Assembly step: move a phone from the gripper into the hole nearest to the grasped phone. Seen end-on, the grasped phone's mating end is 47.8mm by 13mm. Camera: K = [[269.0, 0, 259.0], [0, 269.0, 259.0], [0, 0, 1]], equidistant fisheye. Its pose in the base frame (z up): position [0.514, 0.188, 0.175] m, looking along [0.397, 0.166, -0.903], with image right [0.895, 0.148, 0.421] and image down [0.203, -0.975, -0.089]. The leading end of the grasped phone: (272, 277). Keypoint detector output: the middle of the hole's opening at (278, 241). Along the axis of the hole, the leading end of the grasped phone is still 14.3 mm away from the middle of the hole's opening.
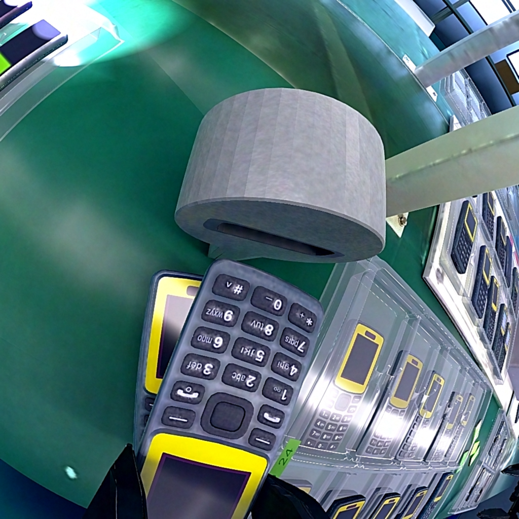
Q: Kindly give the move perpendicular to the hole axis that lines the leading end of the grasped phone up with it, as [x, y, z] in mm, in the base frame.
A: [0.1, 0.0, 0.0]

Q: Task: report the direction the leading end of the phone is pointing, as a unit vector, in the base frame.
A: [0.25, 0.96, -0.09]

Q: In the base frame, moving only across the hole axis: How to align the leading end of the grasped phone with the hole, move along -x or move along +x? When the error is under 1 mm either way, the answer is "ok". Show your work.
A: Move right ≈ 0.1 mm, along [0.89, 0.00, 0.46]
Move to the far side ≈ 0.1 mm, along [0.46, 0.00, -0.89]
x: 0.1 × 0.89 + 0.1 × 0.46 = 0.1 mm
So: ok

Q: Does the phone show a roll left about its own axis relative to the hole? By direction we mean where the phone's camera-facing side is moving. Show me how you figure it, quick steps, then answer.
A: Across its leading end, its midline runs from (229, 257) to (311, 295)
Matched to the hole, that would run from (231, 256) to (308, 296)
So it's rolled about 7° left
So: yes

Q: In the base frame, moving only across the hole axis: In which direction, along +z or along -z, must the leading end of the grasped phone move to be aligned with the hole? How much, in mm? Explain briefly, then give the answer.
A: Move right ≈ 0.1 mm, along [0.89, 0.00, 0.46]
Move to the far side ≈ 0.1 mm, along [0.46, 0.00, -0.89]
z: 0.1 × 0.46 + 0.1 × -0.89 = 0.0 mm
So: 0.0 mm

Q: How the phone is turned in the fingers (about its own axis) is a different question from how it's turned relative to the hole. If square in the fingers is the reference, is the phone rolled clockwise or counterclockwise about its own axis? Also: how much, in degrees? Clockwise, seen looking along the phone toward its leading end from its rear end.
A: counterclockwise, 9°

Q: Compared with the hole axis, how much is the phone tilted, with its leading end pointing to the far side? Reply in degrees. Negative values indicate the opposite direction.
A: 11

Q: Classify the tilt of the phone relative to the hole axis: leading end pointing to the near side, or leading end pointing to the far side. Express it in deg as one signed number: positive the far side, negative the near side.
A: 11
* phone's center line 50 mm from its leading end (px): (226, 404)
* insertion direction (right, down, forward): [0.15, -0.97, 0.17]
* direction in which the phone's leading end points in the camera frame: [0.33, -0.88, 0.34]
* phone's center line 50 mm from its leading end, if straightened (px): (253, 403)
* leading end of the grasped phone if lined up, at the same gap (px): (273, 277)
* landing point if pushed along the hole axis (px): (277, 241)
